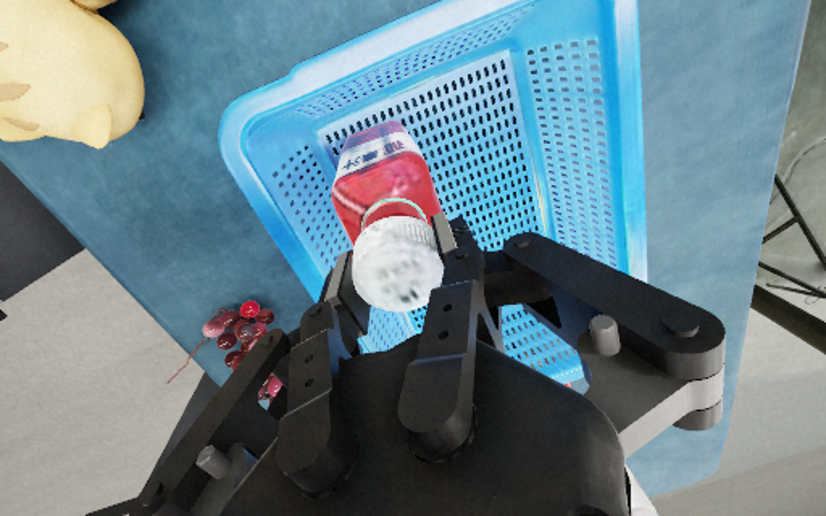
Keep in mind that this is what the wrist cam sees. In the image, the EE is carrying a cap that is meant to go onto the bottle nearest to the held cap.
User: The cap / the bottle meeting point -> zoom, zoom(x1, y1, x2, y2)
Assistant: zoom(320, 170, 490, 340)
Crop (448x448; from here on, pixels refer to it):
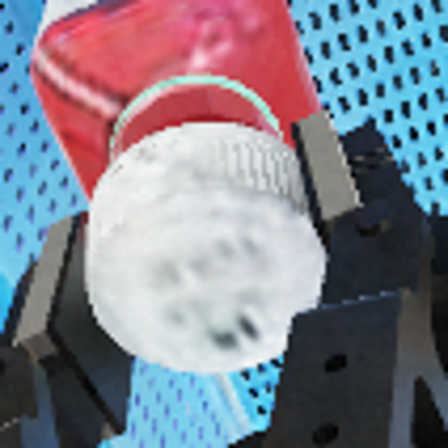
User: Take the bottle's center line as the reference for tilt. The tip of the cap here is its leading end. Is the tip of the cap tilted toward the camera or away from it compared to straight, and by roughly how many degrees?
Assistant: Toward the camera, 9°
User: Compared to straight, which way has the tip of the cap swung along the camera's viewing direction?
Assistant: Toward the camera
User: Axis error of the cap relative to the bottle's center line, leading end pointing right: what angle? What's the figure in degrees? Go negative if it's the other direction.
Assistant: 3
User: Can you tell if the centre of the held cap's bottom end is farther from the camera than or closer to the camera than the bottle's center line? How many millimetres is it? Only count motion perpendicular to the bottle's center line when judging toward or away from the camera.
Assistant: Closer, 2.1 mm
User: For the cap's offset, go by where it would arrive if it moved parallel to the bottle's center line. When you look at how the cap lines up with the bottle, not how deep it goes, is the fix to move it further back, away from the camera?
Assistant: Yes
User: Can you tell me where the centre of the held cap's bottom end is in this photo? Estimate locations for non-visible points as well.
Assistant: (208,224)
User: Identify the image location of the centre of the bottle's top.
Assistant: (204,200)
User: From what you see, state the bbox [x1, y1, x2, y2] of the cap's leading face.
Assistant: [89, 122, 324, 311]
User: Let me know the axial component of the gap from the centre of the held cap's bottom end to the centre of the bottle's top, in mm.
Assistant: 13.1 mm
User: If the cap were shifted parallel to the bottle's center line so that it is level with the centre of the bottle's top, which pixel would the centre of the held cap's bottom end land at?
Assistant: (202,190)
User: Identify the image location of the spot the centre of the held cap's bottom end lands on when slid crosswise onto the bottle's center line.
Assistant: (210,235)
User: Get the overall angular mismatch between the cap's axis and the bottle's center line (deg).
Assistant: 9°
